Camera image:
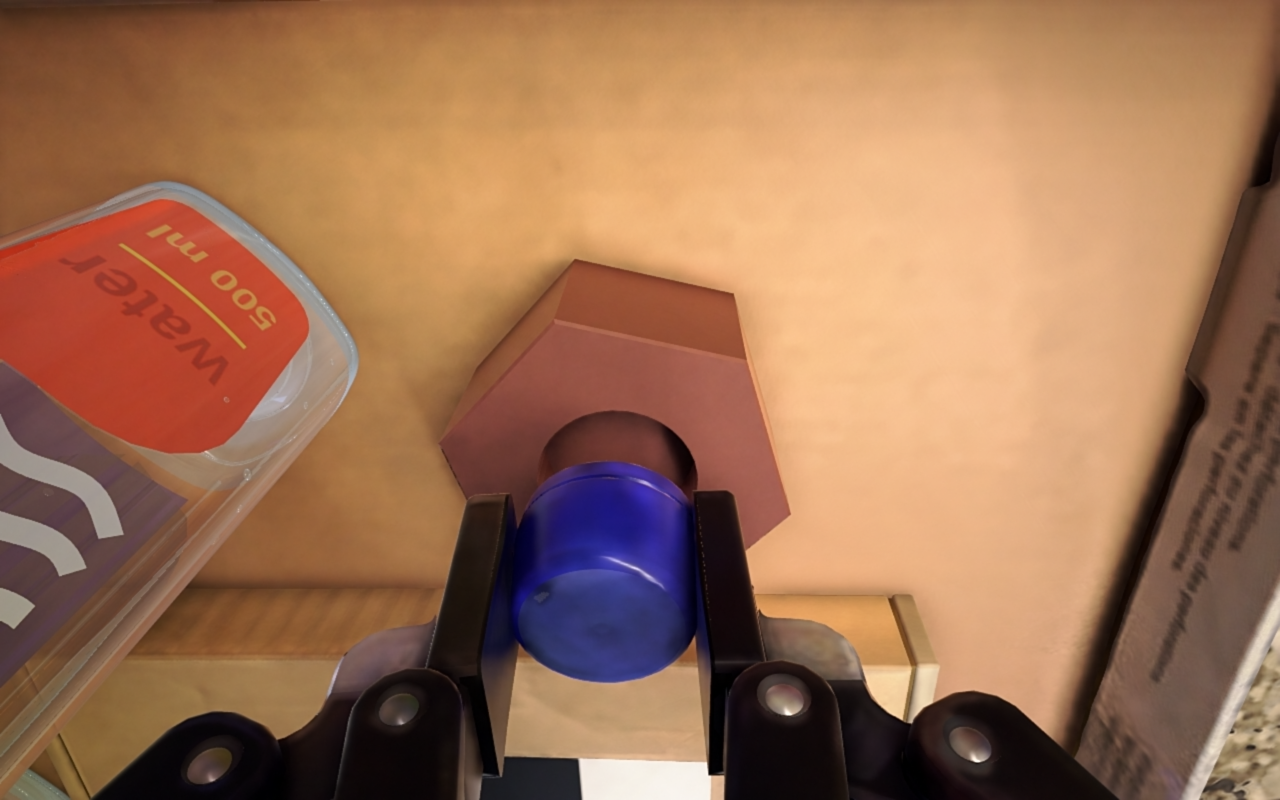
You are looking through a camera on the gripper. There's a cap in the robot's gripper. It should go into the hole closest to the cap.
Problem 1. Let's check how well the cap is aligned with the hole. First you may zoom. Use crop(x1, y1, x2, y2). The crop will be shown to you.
crop(430, 280, 920, 770)
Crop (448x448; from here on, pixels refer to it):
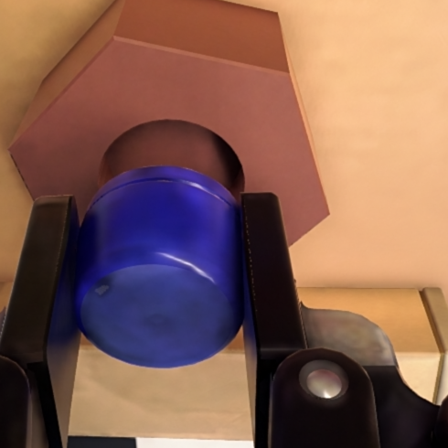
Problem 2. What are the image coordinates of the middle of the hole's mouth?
(171, 184)
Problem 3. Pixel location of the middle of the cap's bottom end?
(165, 225)
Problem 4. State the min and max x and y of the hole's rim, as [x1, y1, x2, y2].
[98, 119, 244, 243]
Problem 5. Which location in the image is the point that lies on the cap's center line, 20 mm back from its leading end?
(157, 310)
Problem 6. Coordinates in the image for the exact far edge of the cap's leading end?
(159, 280)
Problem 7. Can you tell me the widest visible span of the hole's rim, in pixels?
147 px
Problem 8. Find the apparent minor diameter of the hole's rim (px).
123 px
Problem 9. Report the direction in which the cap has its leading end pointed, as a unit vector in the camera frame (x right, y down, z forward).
[0.03, -0.56, 0.83]
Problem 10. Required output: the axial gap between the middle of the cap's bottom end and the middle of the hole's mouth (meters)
0.023 m
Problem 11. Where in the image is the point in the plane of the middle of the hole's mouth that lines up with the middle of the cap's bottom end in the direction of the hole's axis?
(172, 161)
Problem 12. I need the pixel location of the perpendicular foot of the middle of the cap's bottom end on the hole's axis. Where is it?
(163, 250)
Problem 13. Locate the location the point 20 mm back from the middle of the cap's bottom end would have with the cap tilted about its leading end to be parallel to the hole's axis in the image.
(157, 300)
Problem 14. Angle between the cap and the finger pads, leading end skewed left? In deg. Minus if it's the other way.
-3
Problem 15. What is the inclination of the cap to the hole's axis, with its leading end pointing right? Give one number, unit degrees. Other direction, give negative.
-1
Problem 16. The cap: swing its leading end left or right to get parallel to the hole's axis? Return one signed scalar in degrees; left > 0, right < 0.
-1
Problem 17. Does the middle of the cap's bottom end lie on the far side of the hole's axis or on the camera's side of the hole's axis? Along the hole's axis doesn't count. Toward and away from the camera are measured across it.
Camera's side
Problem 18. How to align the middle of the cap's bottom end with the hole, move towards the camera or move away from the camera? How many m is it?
Away, 0.006 m
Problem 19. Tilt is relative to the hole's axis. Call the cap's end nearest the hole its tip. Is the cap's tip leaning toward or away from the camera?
It's leaning toward the camera.
